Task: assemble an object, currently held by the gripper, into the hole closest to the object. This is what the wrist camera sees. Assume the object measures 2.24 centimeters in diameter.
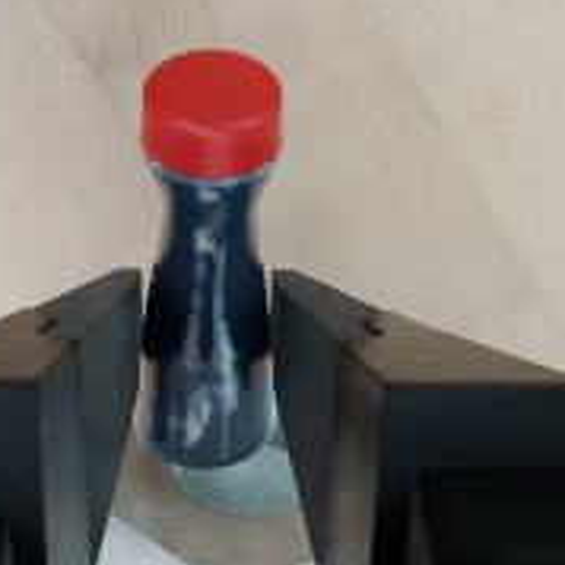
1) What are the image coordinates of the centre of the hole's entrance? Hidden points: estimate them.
(250, 455)
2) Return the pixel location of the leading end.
(204, 416)
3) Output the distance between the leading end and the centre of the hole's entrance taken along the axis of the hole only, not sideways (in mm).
5.8
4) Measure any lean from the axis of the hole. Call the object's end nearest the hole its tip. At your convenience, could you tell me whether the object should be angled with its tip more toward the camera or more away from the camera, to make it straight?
Toward
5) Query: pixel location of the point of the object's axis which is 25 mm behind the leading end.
(207, 301)
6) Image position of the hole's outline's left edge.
(170, 453)
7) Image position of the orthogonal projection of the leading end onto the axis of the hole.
(251, 428)
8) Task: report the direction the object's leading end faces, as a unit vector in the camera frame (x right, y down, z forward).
[-0.02, 0.72, 0.69]
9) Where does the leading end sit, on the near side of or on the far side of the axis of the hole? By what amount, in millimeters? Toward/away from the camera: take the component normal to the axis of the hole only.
2.5 mm to the far side
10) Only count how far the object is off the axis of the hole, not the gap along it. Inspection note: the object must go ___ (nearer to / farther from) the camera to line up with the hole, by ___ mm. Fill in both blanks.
Nearer to, 2.5 mm
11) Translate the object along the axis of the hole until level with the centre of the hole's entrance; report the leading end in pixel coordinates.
(204, 442)
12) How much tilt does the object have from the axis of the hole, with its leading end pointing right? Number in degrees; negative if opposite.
-1
